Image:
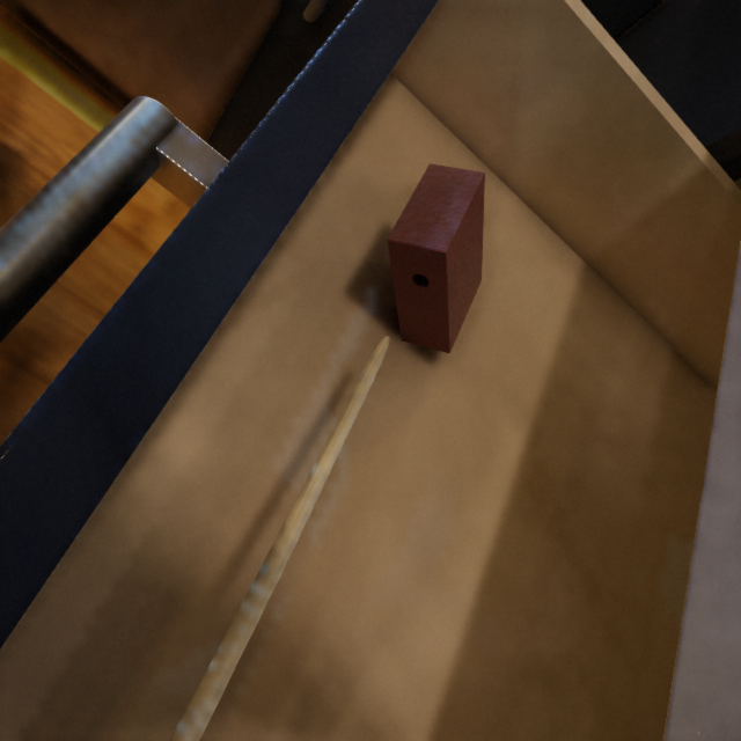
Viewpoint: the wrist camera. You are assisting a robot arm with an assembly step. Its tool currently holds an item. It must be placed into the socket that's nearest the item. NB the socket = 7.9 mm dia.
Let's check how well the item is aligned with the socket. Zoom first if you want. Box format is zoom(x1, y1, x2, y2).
zoom(340, 250, 490, 400)
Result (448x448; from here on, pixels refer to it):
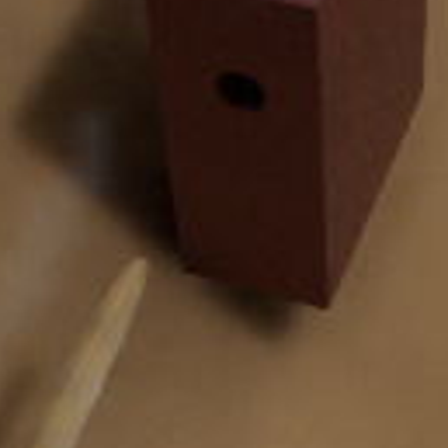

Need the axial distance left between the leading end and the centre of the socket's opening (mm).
32 mm

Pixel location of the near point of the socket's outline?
(248, 76)

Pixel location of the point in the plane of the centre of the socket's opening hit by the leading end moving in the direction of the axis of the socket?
(223, 100)

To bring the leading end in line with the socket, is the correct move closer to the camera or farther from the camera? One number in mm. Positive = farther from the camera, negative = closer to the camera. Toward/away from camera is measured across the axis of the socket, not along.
-4

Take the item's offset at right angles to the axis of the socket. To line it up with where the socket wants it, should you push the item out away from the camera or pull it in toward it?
Pull in

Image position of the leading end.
(141, 261)

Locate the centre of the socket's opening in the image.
(240, 91)

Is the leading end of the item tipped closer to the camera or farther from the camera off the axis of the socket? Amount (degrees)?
farther, 16°
